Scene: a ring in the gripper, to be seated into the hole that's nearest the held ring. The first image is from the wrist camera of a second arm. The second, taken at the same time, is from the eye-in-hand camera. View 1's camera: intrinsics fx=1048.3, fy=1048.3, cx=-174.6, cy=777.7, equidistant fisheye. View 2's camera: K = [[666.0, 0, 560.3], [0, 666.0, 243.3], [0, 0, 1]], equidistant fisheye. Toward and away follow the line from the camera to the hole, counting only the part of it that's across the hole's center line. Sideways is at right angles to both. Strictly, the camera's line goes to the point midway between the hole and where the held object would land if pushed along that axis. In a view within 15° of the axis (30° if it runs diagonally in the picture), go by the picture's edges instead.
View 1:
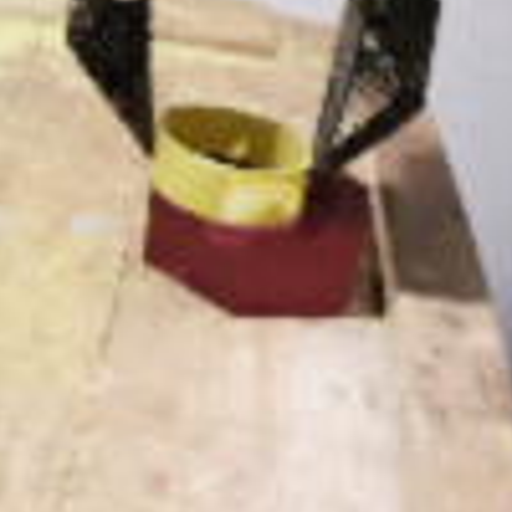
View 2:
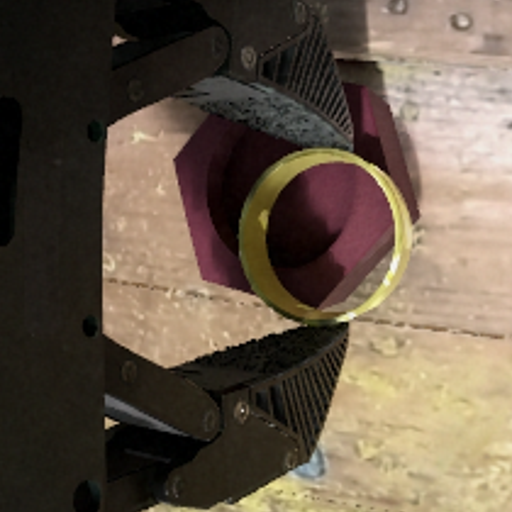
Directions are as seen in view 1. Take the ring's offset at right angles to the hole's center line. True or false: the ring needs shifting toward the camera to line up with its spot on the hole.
False
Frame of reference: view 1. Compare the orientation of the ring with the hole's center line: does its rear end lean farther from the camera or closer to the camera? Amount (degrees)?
closer, 3.2°
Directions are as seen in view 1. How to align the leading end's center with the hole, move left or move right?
right
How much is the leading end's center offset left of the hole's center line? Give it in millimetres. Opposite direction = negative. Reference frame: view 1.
+13.5
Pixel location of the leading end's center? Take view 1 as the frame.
[225, 187]
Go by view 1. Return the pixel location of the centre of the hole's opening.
[266, 180]
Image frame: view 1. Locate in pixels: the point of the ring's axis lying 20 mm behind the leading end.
[234, 138]
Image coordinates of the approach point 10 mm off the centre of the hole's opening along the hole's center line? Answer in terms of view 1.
[270, 156]
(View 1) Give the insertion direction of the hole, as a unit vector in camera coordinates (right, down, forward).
[0.09, 0.52, 0.85]
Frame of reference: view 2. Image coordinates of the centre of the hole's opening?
[277, 184]
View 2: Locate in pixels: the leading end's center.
[334, 236]
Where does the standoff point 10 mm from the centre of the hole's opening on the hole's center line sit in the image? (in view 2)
[265, 182]
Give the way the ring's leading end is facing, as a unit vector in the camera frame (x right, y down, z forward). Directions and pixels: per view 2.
[-0.08, 0.00, 1.00]
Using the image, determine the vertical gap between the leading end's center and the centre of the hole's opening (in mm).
4.5 mm
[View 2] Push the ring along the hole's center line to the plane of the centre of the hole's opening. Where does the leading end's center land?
[338, 236]
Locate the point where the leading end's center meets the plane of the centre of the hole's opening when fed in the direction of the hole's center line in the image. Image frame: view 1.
[224, 199]
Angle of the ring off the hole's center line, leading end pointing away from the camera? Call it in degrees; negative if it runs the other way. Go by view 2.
+3.2
